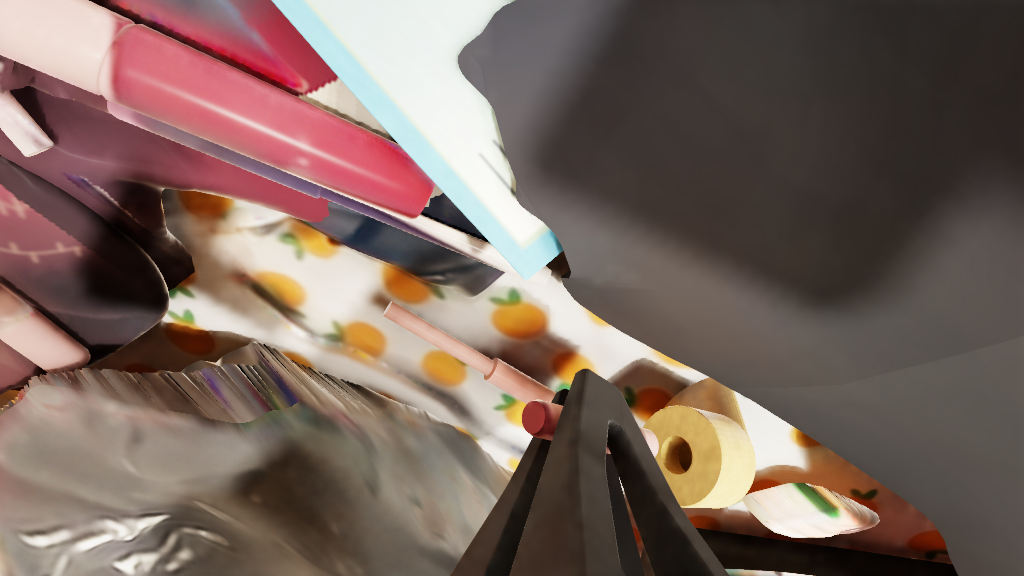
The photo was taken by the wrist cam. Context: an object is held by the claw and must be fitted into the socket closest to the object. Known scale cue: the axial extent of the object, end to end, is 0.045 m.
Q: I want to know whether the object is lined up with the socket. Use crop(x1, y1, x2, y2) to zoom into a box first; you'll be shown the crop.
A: crop(590, 360, 720, 490)
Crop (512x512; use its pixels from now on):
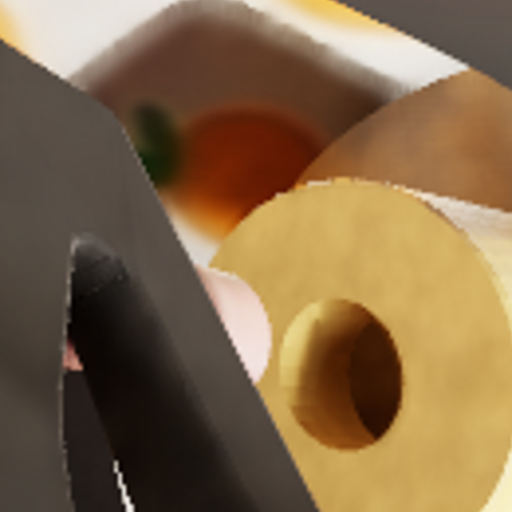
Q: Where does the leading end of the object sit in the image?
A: [220, 336]
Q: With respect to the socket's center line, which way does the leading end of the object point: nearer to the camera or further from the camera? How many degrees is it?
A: nearer, 1°
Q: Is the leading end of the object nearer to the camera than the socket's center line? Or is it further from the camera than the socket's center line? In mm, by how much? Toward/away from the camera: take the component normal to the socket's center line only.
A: nearer, 2.5 mm
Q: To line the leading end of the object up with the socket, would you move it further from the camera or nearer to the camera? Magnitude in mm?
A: further, 2.5 mm
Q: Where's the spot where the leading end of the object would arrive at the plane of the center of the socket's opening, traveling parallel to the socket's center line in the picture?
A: [370, 357]
